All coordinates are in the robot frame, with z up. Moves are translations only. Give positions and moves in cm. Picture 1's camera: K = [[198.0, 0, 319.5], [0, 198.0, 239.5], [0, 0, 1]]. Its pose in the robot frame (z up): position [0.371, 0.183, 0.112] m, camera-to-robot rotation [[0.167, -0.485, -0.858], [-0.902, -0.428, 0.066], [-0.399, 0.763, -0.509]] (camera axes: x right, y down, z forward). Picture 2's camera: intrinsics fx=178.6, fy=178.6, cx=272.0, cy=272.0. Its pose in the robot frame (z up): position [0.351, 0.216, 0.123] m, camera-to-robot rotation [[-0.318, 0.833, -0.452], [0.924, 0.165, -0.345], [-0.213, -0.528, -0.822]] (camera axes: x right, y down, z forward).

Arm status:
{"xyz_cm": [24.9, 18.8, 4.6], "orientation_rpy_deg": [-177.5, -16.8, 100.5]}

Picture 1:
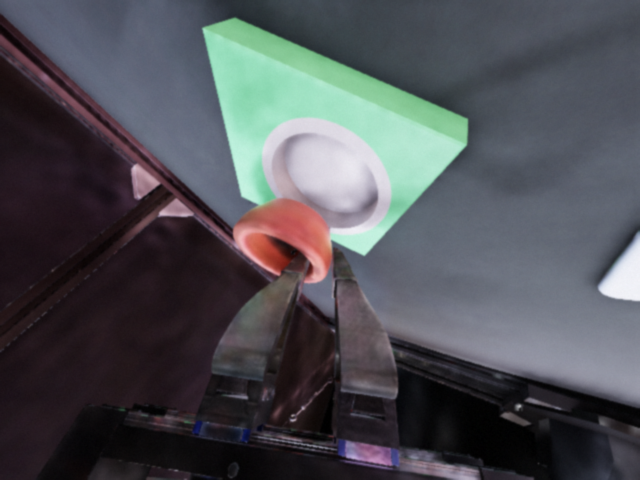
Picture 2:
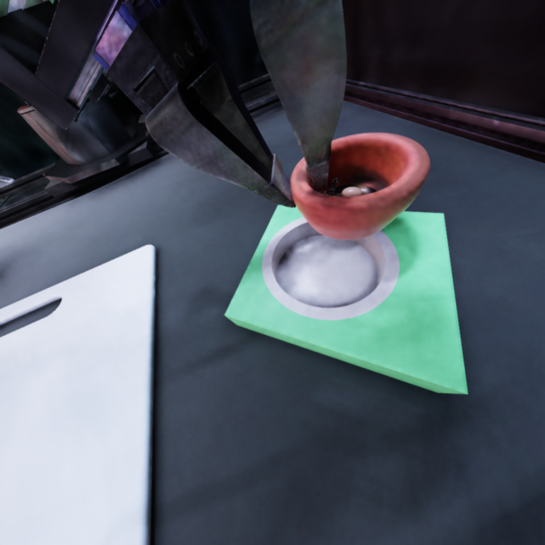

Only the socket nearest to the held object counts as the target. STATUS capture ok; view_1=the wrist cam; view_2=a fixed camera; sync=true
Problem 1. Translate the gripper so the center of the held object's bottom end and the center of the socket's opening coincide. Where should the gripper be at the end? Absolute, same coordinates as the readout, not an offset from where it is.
[28.3, 17.9, 3.6]
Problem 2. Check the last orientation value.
[-177.5, -16.8, 100.5]
